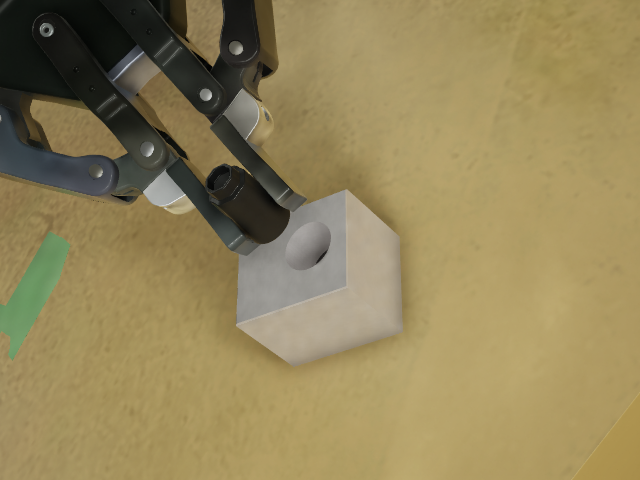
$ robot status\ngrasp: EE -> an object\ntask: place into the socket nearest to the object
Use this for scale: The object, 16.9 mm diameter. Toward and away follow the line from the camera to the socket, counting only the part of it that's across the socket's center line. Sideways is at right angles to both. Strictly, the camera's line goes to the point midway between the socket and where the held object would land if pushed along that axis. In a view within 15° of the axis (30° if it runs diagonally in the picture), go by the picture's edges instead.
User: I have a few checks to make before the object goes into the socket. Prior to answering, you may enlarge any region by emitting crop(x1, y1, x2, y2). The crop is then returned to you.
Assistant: crop(180, 120, 360, 300)
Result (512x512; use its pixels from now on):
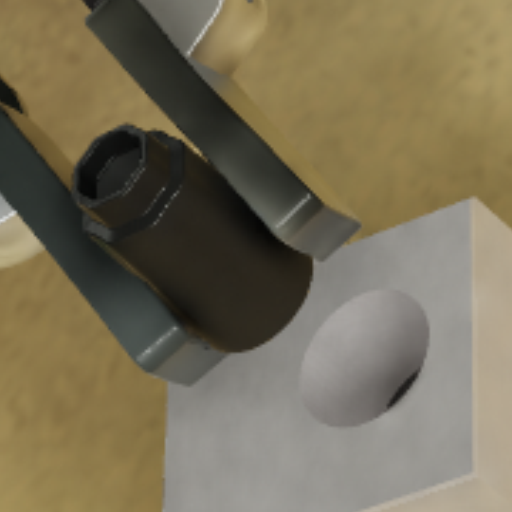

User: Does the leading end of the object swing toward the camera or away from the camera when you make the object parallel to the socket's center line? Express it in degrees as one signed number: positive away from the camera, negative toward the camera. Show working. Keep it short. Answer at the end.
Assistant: Leading end at (256, 293)
20 mm back along its center line: (156, 206)
If it were straight, that would be at (158, 212)
The difference has a component of 5.2 px away from the camera
At about 5.54 px/mm, that's 5.2 / 5.54 = 0.9 mm
Its back end leans asin(0.9 / 20) = 3° that way, so its leading end points toward the camera
So: 3

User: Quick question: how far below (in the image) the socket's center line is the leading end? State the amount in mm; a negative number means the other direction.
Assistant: 2.2

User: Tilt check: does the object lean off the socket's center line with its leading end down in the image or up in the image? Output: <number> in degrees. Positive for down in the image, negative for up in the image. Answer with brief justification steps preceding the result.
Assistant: Leading end at (256, 293)
20 mm back along its center line: (156, 206)
If it were straight, that would be at (158, 212)
The difference has a component of 4.0 px up in the image
At about 8.57 px/mm, that's 4.0 / 8.57 = 0.5 mm
Its back end leans asin(0.5 / 20) = 1° that way, so its leading end points down in the image
So: 1
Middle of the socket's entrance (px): (363, 358)
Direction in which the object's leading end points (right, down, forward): [0.56, 0.50, 0.66]
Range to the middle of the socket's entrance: 49.6 cm
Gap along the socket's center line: 20.5 mm
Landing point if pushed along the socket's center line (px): (352, 371)
